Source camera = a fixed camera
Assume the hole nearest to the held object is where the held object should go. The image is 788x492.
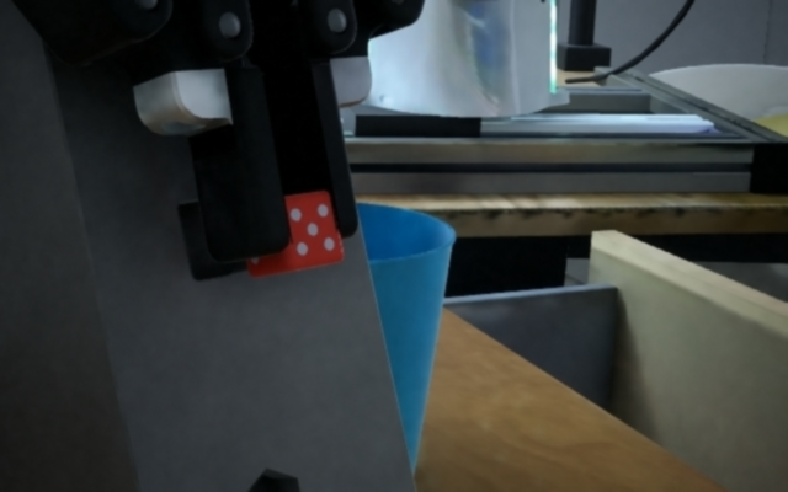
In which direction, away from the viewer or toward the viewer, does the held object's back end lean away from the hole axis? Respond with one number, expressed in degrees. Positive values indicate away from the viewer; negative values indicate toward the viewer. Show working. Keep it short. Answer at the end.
If it were straight, the held object would be seen about 37° from end-on
It's seen about 36° from end-on
Its back end leans 37 - 36 = 1° toward the viewer, so its leading end points away from the viewer
So: -1
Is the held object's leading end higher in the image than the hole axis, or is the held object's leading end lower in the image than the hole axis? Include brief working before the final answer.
Leading end at (269, 238), hole at (217, 236)
Gap along the axis ≈ 18.8 mm
Pushed straight in, it lands at (219, 250)
Its miss has a component of 14.4 px toward the bottom of the picture
Scale that way ≈ 4.49 px/mm
Offset = 14.4 / 4.49 = 3.2 mm
So: Lower
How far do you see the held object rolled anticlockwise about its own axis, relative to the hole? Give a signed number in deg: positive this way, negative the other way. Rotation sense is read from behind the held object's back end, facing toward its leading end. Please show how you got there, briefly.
Across its leading end, its midline runs from (263, 203) to (276, 273)
Matched to the hole, that would run from (262, 203) to (276, 273)
So it's rolled about 1° clockwise
So: -1
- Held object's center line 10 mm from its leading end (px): (297, 232)
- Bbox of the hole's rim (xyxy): [176, 191, 257, 282]
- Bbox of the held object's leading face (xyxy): [233, 199, 304, 279]
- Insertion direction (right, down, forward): [-0.66, 0.14, 0.74]
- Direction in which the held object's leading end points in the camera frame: [-0.64, 0.12, 0.76]
